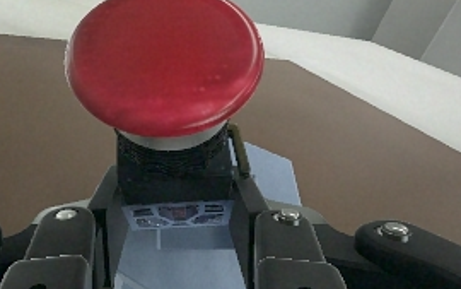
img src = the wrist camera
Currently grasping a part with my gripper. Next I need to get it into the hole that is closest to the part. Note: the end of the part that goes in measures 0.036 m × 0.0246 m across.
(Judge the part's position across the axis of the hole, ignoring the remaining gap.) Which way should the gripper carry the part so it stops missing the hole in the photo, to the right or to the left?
It should carry it to the right.
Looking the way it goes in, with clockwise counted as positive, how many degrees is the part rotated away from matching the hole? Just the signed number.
-2.2
